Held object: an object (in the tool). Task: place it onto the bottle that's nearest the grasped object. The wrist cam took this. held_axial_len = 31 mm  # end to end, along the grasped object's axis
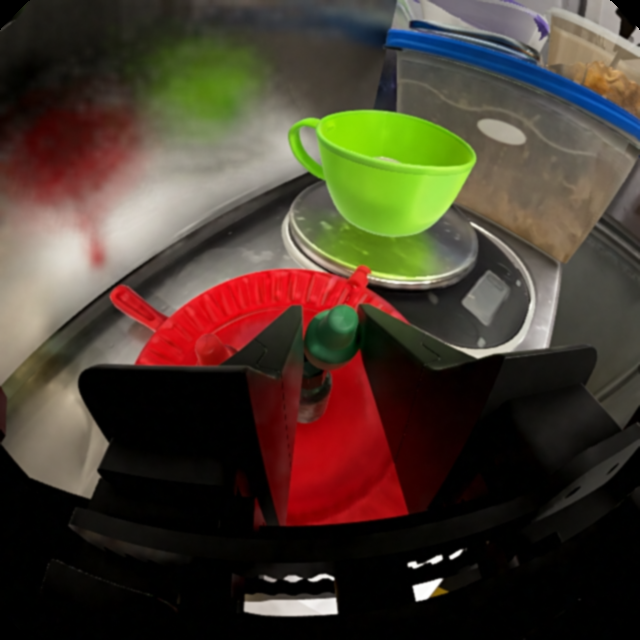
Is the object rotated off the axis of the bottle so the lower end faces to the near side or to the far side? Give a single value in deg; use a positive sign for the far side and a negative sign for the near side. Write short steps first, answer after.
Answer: Lower end at x=329, y=345
30 mm back along its center line: x=338, y=317
If it were straight, that would be at x=334, y=290
The difference has a component of 23.0 px to the near side
At about 2.61 px/mm, that's 23.0 / 2.61 = 8.8 mm
Its upper end leans asin(8.8 / 30) = 17° that way, so its lower end points to the far side
Answer: 17
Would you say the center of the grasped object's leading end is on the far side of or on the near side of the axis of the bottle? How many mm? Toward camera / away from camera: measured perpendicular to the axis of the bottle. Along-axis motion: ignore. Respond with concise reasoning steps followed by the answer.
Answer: Lower end at x=329, y=345, bottle at x=308, y=361
Gap along the axis ≈ 11.1 mm
Pushed straight on, it lands at x=328, y=359
Its miss has a component of 2.7 px to the far side
Scale that way ≈ 2.12 px/mm
Offset = 2.7 / 2.12 = 1.3 mm
Answer: 1.3 mm to the far side
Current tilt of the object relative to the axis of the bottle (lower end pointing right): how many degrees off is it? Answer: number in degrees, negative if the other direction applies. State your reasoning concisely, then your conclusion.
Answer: Lower end at x=329, y=345
30 mm back along its center line: x=338, y=317
If it were straight, that would be at x=334, y=290
The difference has a component of 3.6 px right
At about 3.43 px/mm, that's 3.6 / 3.43 = 1.0 mm
Its upper end leans asin(1.0 / 30) = 2° that way, so its lower end points left
Answer: -2
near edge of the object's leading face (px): x=328, y=371
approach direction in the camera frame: [-0.02, 0.61, 0.80]
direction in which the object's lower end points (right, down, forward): [-0.05, 0.34, 0.94]
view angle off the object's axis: 16°
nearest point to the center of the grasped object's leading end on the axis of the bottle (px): x=307, y=347
